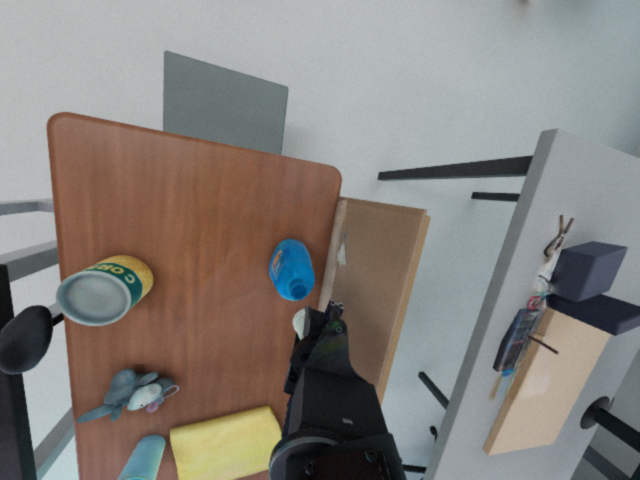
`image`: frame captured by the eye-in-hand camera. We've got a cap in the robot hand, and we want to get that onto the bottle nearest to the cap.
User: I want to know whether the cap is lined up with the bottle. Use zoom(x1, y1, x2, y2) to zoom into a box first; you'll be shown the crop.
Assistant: zoom(240, 270, 340, 370)
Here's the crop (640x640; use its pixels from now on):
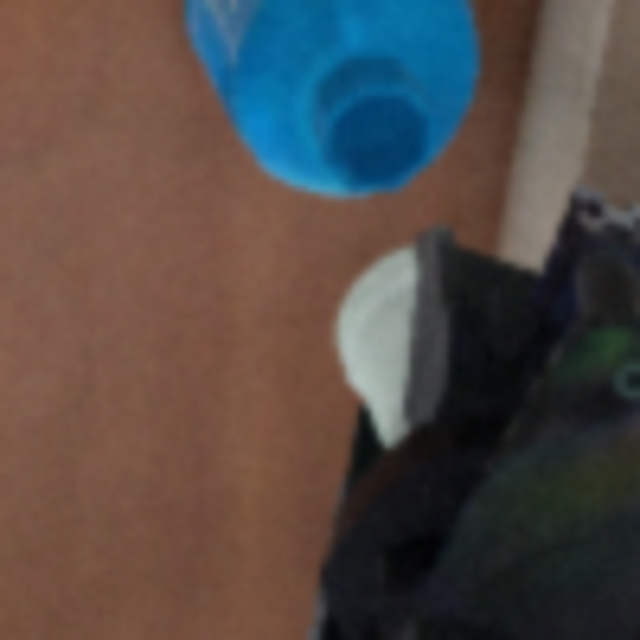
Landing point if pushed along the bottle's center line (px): [387, 210]
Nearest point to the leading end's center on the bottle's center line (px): [413, 233]
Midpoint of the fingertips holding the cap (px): [459, 365]
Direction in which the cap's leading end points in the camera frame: [-0.28, -0.30, 0.91]
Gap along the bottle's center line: 30.5 mm
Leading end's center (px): [421, 314]
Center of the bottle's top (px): [379, 138]

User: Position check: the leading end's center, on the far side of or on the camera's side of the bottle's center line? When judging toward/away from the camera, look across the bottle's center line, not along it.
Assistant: Far side

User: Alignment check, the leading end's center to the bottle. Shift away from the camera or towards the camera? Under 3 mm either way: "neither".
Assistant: Towards
